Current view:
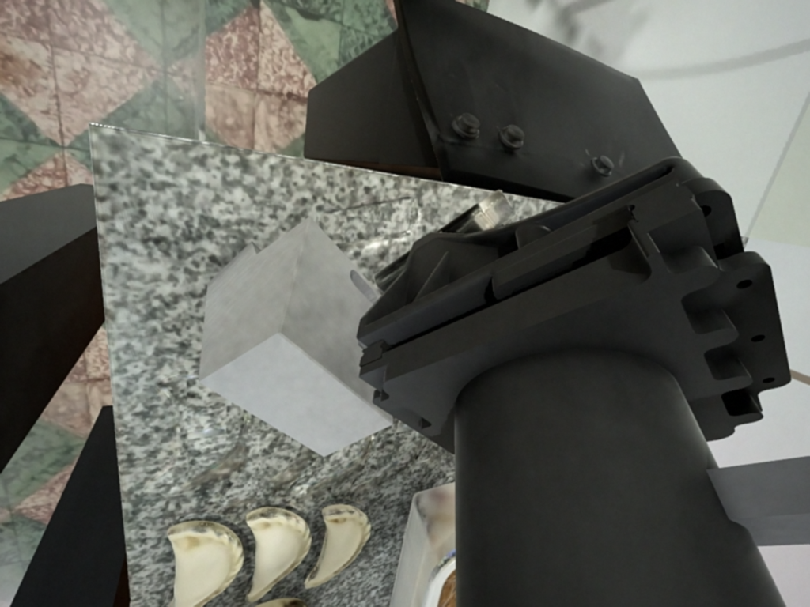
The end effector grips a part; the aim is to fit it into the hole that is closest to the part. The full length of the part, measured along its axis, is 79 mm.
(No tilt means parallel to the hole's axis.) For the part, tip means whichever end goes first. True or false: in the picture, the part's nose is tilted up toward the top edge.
False
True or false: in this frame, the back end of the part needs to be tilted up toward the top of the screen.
False
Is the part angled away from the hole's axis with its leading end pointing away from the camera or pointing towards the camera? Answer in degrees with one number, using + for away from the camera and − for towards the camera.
6
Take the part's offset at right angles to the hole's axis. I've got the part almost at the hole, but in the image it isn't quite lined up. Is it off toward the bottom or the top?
bottom
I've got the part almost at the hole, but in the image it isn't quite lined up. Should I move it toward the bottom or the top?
top
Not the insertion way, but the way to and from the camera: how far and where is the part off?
6.4 mm too close to the camera
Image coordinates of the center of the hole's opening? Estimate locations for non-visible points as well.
(364, 288)
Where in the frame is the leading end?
(387, 290)
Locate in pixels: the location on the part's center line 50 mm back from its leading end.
(461, 240)
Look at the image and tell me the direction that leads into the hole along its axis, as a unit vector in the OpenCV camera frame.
[-0.83, 0.48, 0.28]
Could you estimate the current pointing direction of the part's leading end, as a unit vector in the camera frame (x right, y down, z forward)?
[-0.78, 0.49, 0.38]
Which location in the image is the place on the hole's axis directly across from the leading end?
(383, 277)
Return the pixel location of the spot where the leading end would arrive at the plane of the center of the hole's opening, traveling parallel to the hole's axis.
(368, 301)
